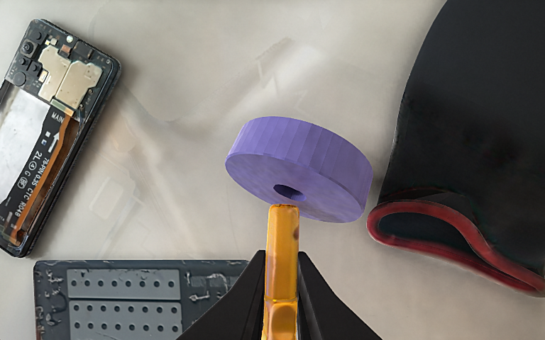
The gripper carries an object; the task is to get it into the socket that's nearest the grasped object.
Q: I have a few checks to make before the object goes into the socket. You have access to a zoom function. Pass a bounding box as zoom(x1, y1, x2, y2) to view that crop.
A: zoom(200, 170, 370, 340)
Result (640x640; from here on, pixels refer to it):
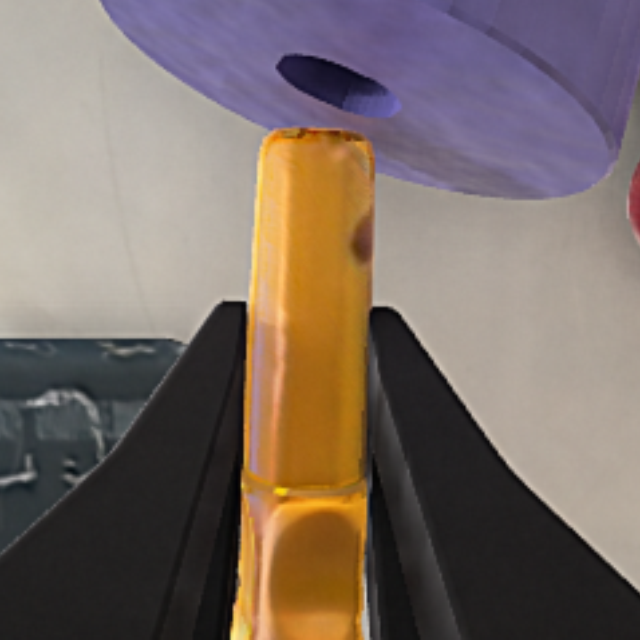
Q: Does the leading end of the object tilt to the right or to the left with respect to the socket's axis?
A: Left
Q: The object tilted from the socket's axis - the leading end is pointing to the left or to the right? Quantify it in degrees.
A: Left, 19.3°
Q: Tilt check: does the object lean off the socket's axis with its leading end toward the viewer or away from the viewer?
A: Toward
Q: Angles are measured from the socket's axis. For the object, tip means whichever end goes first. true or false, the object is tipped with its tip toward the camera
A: true
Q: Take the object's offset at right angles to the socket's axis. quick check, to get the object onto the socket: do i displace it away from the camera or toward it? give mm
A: toward the camera, 8.5 mm
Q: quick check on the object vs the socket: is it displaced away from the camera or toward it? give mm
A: away from the camera, 8.5 mm
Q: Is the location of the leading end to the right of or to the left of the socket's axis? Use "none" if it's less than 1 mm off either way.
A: none
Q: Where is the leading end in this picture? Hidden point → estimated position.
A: (317, 128)
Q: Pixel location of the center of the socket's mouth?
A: (337, 87)
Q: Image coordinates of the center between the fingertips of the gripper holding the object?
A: (305, 346)
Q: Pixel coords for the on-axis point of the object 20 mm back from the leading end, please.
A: (310, 318)
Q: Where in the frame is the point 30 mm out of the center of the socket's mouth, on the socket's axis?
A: (223, 378)
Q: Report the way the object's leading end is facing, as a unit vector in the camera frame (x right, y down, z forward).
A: [0.05, -0.99, 0.16]
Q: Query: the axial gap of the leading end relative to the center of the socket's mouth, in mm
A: 2.5 mm
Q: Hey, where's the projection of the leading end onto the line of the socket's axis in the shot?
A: (329, 108)
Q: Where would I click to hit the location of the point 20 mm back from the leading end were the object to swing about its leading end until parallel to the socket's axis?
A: (248, 305)
